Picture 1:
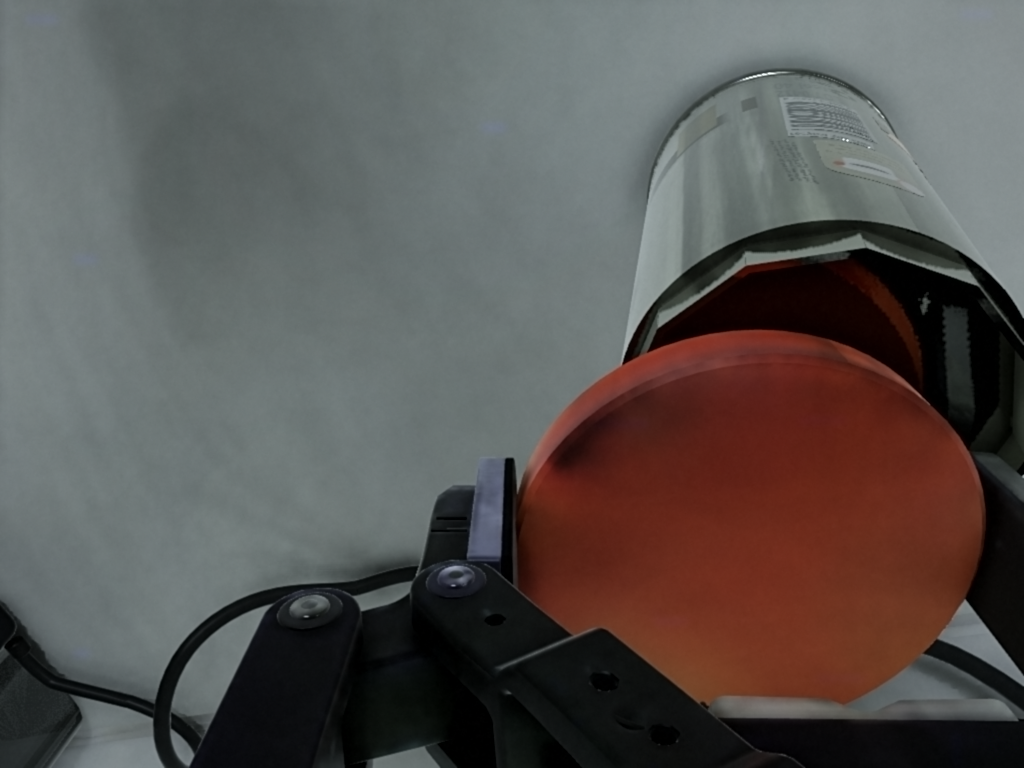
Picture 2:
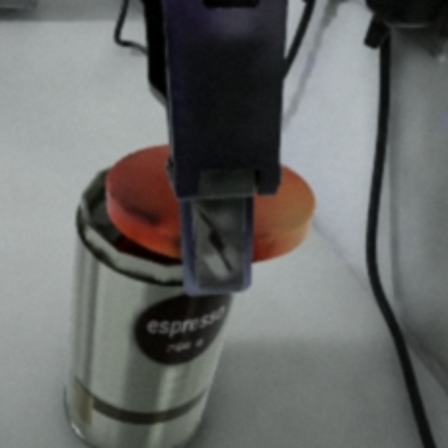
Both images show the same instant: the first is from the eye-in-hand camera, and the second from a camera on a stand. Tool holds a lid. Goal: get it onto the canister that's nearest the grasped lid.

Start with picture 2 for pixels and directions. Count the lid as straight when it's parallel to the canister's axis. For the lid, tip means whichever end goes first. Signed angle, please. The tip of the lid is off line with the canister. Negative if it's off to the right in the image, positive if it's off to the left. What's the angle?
-5°
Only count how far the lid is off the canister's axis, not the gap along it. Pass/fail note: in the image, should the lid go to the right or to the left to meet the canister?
To the left
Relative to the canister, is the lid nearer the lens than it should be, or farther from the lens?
Nearer
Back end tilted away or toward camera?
away
